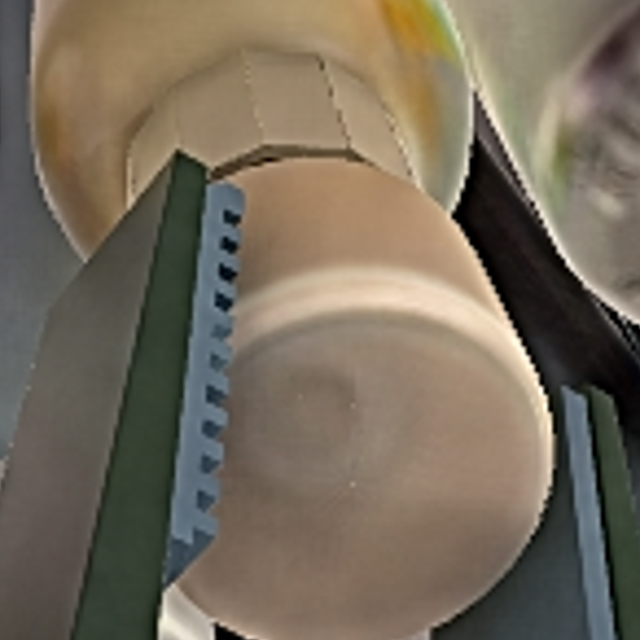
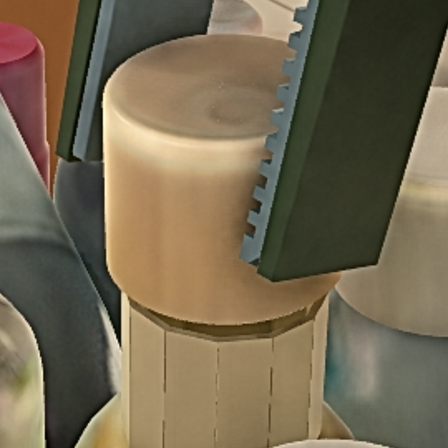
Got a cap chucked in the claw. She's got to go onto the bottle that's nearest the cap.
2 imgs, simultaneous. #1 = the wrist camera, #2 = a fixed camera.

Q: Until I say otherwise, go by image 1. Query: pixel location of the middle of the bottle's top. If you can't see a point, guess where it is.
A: [293, 292]
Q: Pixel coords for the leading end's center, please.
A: [303, 333]
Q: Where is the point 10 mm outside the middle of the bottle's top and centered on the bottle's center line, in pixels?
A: [303, 336]
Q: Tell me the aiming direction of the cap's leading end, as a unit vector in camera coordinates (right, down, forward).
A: [-0.18, -0.43, 0.88]
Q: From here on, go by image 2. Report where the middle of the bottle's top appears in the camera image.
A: [225, 283]
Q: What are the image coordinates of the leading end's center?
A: [226, 256]
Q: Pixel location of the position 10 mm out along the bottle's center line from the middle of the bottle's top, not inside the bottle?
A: [227, 231]
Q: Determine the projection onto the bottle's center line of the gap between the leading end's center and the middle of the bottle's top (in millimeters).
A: 3 mm
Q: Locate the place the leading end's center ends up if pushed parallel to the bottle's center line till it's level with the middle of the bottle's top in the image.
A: [225, 273]
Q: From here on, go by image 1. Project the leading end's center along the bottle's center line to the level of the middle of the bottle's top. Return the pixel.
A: [300, 319]
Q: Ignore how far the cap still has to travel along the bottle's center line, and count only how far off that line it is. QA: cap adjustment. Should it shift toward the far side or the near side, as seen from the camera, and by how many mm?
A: Near side, 3 mm
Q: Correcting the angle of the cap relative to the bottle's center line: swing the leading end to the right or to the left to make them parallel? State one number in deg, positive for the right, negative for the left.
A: 3
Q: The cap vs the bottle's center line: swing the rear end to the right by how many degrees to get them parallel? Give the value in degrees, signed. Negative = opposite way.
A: -3
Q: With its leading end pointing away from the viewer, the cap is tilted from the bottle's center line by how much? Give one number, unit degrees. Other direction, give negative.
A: 2
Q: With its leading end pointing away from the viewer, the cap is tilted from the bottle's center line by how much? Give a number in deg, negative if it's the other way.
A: 2
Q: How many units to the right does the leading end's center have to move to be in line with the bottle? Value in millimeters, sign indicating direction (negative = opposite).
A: 0
